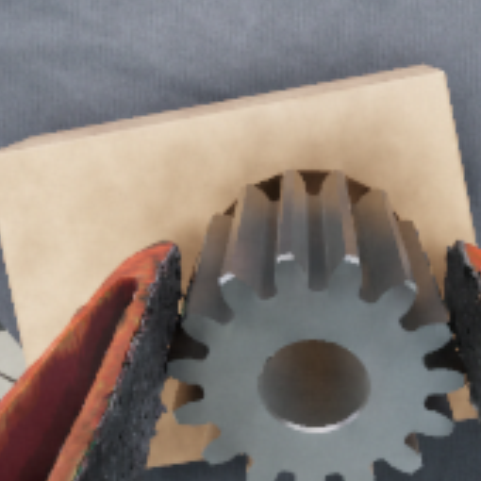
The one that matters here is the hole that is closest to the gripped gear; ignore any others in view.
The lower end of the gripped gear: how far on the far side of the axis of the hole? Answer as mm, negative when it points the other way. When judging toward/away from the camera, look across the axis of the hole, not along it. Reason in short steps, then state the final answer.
Leading end at [310, 270], hole at [310, 275]
Gap along the axis ≈ 10.1 mm
Pushed straight in, it lands at [310, 248]
Its miss has a component of 27.0 px towards the camera
Scale that way ≈ 4.81 px/mm
Offset = 27.0 / 4.81 = 5.6 mm
So: -5.6

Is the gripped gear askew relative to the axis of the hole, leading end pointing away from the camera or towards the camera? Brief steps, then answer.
If it were straight, the gripped gear would be seen about 25° from end-on
It's seen about 37° from end-on
Its rear end leans 37 - 25 = 12° away from the camera, so its leading end points towards the camera
So: towards

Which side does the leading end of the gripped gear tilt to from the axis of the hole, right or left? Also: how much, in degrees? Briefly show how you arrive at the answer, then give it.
Leading end at [310, 270]
20 mm back along its center line: [313, 356]
If it were straight, that would be at [311, 331]
The difference has a component of 0.6 px right
At about 6.69 px/mm, that's 0.6 / 6.69 = 0.1 mm
Its rear end leans asin(0.1 / 20) = 0° that way
So: 0°
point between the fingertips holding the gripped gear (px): [310, 293]
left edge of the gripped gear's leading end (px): [197, 271]
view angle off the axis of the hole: 25°
